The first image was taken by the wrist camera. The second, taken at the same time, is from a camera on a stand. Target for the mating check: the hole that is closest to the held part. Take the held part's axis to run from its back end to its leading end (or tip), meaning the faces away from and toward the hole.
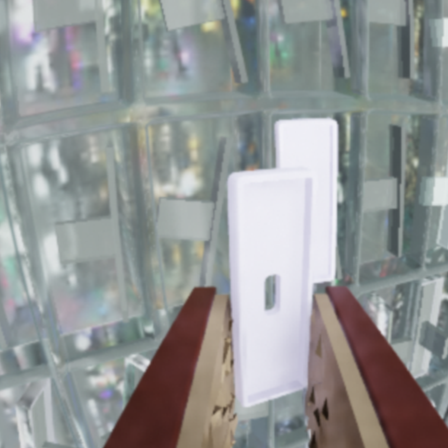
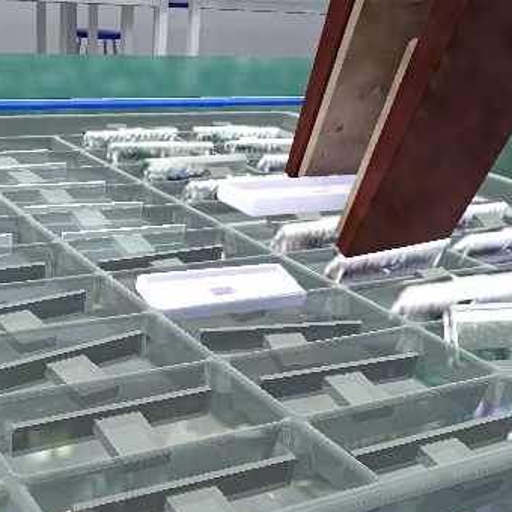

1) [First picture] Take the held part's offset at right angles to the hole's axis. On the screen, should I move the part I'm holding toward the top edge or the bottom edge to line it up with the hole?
top
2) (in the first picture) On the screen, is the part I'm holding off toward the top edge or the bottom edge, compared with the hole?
bottom
